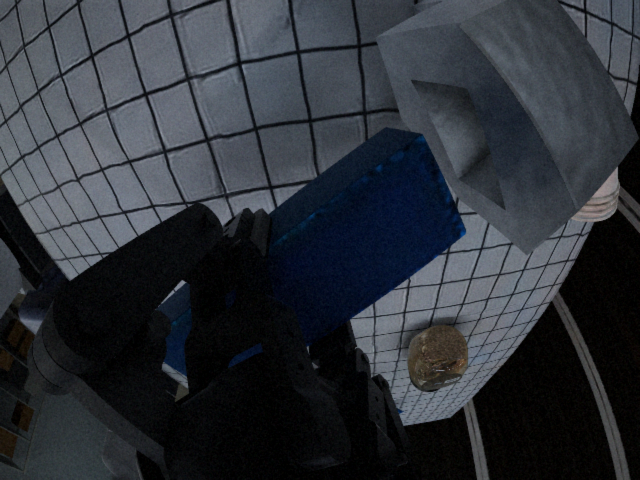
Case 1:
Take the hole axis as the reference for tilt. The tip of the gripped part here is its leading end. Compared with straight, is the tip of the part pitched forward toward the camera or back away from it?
The tip is pitched back away from the camera.
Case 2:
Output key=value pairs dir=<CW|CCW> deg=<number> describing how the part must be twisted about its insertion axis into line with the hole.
dir=CW deg=6.9
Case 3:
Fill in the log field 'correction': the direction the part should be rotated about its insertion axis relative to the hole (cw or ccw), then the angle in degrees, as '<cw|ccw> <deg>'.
cw 6.9
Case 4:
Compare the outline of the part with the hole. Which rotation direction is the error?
Counterclockwise
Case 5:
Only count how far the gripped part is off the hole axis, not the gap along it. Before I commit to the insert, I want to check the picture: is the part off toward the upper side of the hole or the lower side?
It's off toward the lower side in the picture.
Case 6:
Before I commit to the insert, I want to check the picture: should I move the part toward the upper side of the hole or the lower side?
Move it toward the upper side in the picture.
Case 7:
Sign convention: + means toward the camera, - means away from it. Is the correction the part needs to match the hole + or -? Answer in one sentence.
The correction is +.
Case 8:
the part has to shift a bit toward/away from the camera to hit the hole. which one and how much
toward, 24.9 mm
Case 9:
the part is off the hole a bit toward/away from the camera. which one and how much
away, 24.9 mm
